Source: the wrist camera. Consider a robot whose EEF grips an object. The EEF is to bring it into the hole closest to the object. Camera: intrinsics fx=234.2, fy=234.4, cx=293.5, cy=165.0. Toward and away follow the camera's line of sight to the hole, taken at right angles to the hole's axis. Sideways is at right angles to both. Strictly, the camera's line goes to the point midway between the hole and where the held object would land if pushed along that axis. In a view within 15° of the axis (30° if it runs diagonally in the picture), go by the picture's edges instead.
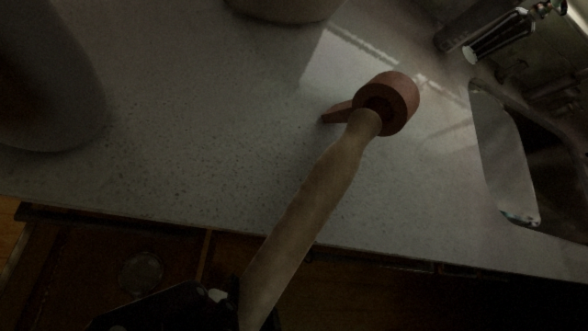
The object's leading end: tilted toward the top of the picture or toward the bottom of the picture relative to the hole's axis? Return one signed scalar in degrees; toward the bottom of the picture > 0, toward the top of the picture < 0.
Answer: -9
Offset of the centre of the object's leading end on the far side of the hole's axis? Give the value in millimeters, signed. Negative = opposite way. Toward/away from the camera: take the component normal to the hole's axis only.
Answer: 2.1
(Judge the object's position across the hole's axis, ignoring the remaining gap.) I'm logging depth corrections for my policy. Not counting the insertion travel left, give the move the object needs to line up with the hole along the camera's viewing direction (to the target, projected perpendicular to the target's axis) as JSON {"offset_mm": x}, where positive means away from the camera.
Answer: {"offset_mm": -2.1}
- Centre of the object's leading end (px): [366, 120]
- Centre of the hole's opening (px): [377, 111]
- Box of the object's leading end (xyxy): [352, 107, 382, 132]
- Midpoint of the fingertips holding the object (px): [245, 301]
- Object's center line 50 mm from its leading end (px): [348, 148]
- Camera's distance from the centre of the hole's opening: 30.0 cm
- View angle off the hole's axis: 36°
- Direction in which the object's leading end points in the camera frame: [0.53, -0.68, 0.50]
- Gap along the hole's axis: 21.4 mm
